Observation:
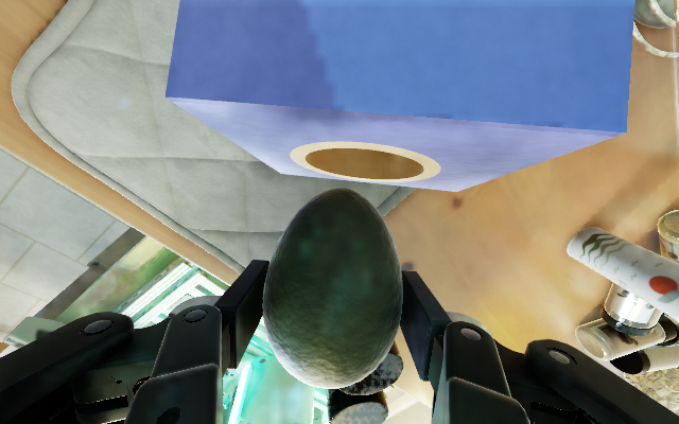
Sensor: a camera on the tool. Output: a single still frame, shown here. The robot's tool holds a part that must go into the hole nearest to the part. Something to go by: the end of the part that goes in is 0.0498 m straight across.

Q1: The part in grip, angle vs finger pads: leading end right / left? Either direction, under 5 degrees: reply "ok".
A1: ok

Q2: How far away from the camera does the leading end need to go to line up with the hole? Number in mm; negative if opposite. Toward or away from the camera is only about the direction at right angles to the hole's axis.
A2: -2

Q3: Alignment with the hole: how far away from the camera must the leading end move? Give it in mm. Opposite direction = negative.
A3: -2

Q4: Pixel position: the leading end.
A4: [343, 187]

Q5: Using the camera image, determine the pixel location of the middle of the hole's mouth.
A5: [363, 167]

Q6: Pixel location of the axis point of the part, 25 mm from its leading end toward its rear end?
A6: [338, 243]

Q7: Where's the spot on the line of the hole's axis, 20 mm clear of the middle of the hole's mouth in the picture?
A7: [357, 212]

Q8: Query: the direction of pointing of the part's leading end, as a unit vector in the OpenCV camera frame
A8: [0.10, -0.99, 0.04]

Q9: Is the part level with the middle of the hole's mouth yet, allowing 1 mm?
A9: no

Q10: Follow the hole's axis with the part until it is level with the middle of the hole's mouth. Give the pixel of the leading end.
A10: [346, 166]

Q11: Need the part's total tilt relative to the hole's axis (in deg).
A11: 1
